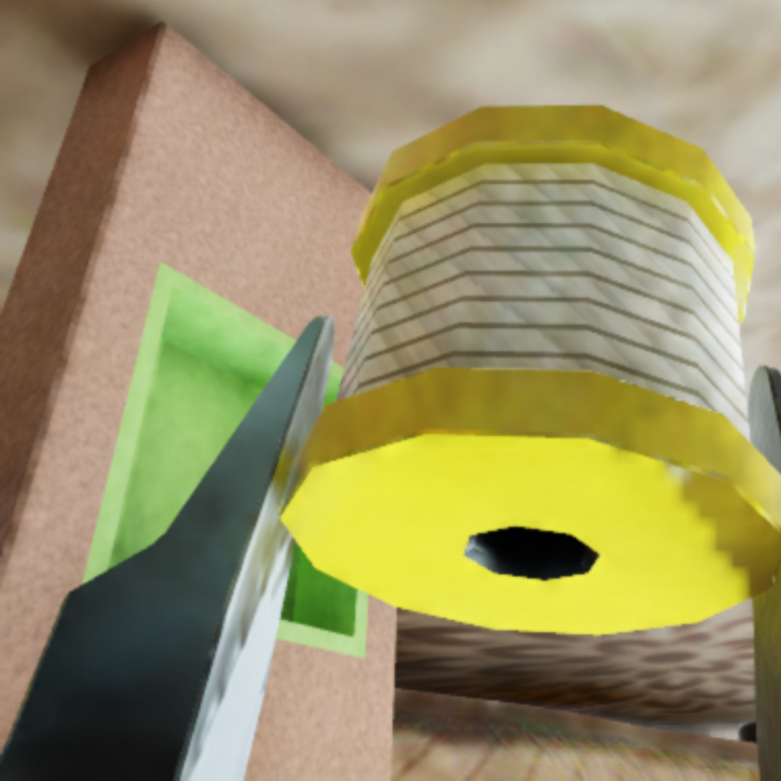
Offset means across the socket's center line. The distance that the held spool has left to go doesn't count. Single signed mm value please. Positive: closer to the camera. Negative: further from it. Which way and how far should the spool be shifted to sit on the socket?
-12
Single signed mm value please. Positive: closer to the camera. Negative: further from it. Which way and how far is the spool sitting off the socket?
12
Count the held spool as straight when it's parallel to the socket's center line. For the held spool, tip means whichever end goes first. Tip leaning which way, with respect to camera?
Away from the camera.
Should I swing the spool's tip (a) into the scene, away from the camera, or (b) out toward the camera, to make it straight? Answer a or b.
b
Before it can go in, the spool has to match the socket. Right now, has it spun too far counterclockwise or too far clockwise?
clockwise
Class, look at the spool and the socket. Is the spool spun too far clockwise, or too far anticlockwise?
clockwise
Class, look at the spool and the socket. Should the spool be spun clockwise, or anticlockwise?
anticlockwise
